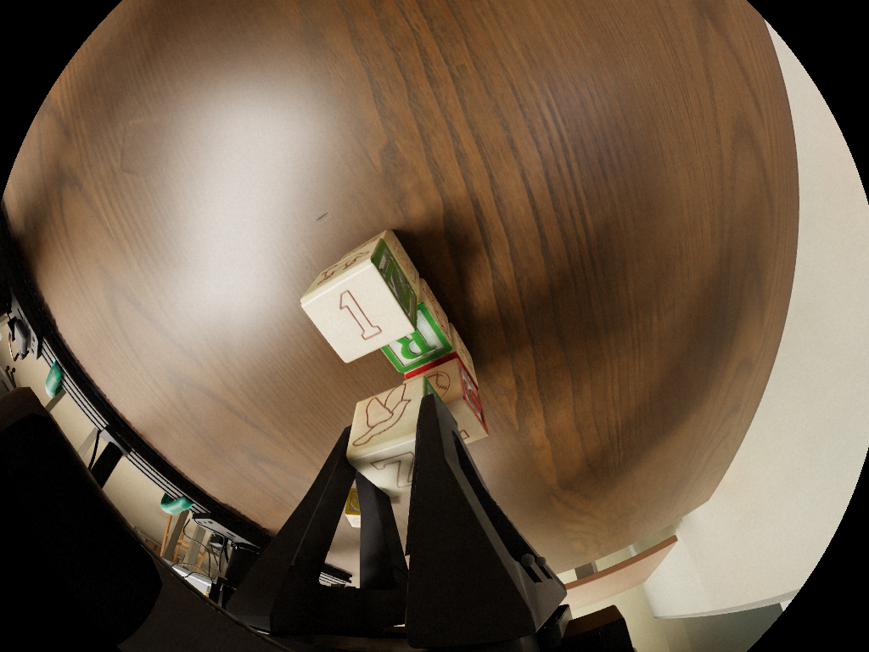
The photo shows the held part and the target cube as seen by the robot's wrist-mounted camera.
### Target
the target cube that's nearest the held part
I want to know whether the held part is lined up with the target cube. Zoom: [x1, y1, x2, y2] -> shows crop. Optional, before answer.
[200, 270, 500, 570]
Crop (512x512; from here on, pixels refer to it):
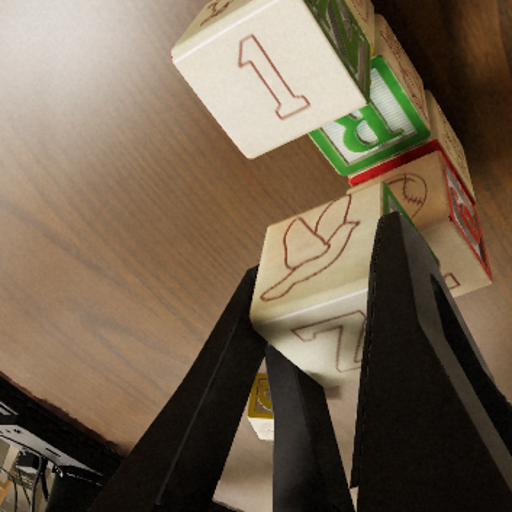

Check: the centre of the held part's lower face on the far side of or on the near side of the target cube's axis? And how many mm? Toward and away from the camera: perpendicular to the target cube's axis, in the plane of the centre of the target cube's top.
far side, 14 mm

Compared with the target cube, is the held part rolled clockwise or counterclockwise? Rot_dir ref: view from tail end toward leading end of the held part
clockwise

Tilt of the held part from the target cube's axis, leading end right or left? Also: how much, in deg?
right, 1 deg

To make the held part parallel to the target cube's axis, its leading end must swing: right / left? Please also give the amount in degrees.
left, 1 deg

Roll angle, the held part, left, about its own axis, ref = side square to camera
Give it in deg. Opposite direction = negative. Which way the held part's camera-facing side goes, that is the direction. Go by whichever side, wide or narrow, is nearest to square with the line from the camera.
31

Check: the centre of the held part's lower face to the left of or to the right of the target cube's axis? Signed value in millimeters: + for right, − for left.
0

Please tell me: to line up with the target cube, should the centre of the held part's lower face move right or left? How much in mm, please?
0 mm

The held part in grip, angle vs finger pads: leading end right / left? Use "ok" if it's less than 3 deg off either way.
ok

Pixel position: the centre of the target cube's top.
x=360, y=121

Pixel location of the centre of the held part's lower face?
x=355, y=241

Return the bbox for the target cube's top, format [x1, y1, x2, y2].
[282, 52, 435, 180]

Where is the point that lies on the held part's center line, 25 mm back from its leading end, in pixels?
x=352, y=326

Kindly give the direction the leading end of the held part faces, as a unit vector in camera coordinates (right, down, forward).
[-0.04, -0.50, 0.87]

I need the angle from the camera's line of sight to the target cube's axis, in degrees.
33 deg

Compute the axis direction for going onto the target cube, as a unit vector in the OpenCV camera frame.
[-0.05, -0.50, 0.86]

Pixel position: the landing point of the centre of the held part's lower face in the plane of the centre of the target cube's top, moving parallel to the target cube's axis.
x=357, y=162
